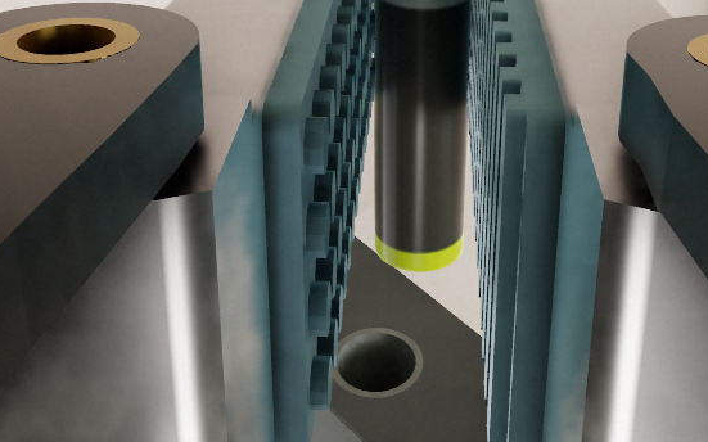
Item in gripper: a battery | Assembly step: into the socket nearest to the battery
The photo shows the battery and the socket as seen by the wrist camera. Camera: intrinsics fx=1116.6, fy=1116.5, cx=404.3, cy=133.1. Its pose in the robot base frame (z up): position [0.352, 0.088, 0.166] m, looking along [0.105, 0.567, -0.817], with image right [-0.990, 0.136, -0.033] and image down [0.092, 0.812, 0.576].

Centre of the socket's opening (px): (376,361)
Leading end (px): (418,248)
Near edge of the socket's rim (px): (375,392)
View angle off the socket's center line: 43 deg
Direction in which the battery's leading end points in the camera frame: [-0.01, 0.86, 0.51]
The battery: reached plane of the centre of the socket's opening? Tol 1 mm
No
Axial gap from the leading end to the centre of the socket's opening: 28.7 mm
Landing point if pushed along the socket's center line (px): (417,414)
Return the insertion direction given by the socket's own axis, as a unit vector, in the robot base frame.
[0.13, 0.99, 0.00]
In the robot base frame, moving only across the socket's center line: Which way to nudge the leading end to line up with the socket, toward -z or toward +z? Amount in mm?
9.2 mm -z
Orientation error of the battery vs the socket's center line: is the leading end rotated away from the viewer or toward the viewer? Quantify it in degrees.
4 deg toward
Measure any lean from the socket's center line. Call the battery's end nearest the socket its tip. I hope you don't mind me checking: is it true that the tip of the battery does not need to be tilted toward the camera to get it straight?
Yes
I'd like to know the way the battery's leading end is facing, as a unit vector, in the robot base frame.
[0.14, 0.99, 0.08]
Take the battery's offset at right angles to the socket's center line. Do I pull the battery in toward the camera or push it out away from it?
Push it out away from the camera, 9.5 mm.
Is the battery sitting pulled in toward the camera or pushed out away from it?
Pulled in toward the camera, 9.5 mm.
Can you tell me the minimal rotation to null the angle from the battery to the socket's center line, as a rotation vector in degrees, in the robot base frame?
[-4, 1, 0]
